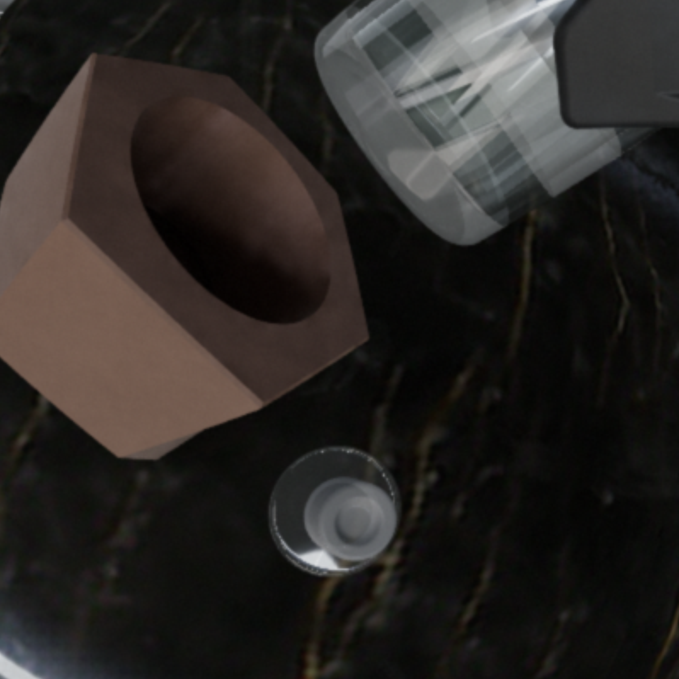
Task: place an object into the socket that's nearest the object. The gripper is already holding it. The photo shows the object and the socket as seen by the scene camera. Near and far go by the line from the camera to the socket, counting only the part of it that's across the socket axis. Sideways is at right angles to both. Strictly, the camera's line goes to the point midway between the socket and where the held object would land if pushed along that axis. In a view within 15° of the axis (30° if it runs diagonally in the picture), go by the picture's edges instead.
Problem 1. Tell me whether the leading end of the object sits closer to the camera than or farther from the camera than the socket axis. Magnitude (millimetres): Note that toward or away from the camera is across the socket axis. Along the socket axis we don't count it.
farther, 13 mm

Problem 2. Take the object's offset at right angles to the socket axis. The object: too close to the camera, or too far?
Too far

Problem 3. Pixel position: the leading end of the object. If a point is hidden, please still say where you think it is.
[395, 139]

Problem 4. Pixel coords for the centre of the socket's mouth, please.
[243, 200]

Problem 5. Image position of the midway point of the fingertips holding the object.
[516, 34]

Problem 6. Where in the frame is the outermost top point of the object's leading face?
[317, 41]

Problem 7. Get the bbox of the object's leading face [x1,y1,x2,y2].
[307, 42, 464, 249]

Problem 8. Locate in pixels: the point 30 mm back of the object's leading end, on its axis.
[535, 37]

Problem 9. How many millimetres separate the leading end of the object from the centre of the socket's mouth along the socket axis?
24 mm

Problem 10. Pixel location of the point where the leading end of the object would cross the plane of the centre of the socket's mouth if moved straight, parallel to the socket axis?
[295, 208]

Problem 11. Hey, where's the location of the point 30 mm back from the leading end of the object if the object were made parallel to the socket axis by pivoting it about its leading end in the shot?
[538, 40]

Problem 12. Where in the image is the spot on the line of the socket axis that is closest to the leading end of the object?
[351, 118]
